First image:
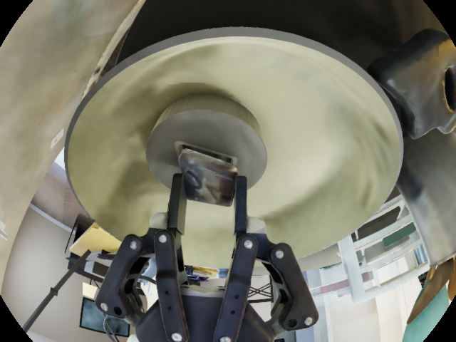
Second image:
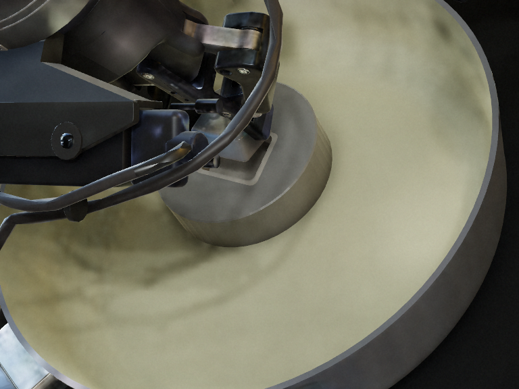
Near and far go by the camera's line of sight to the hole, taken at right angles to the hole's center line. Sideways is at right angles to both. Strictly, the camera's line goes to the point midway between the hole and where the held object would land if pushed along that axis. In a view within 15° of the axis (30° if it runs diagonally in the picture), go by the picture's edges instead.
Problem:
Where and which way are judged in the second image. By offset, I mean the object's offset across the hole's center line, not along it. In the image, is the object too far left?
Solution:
No

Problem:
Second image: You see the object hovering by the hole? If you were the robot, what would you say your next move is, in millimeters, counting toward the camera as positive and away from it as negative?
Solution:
-2 mm

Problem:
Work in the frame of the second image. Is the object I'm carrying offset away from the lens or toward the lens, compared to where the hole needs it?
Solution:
It's offset toward the lens.

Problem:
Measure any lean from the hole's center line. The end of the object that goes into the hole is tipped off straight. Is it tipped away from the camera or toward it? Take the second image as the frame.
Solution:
toward

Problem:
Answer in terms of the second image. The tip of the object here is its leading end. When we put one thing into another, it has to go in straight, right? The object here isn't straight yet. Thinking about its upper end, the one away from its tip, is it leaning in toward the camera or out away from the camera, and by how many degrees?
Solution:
Out away from the camera, 12.3 degrees.

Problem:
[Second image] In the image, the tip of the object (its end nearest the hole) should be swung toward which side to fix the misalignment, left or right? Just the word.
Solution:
right

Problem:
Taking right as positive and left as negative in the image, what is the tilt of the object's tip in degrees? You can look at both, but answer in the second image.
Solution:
-13.2°

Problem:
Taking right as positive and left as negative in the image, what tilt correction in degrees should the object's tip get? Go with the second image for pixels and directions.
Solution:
13.2°
